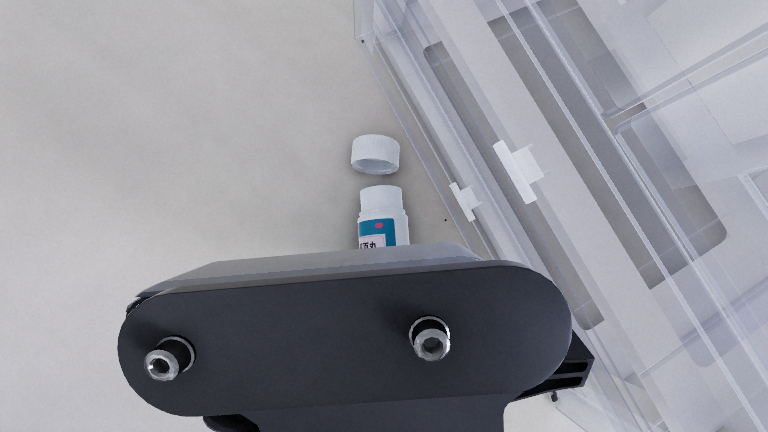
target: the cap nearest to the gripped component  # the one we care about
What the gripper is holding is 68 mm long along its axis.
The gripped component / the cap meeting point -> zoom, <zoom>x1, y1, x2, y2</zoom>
<zoom>310, 120, 450, 260</zoom>
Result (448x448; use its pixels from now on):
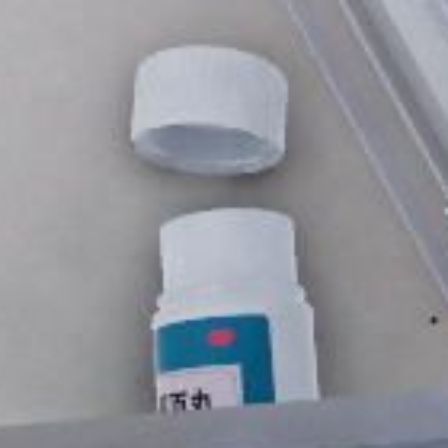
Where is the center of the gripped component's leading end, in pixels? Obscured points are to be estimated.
(226,228)
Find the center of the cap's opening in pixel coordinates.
(207,150)
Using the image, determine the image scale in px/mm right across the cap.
4.3
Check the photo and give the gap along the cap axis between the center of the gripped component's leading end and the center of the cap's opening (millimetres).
18
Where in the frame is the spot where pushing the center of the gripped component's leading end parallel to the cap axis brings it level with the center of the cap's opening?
(231,154)
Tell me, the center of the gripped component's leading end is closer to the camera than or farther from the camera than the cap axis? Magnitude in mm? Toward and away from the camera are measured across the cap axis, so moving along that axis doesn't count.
Unclear from this view: somewhere between 1 mm closer and 9 mm farther. A closer look or another angle would help.
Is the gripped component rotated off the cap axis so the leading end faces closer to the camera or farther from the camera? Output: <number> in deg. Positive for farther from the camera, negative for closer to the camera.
1
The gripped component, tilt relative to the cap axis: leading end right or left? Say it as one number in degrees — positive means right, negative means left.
-7
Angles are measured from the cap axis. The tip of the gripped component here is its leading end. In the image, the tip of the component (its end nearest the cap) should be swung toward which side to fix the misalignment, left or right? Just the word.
right
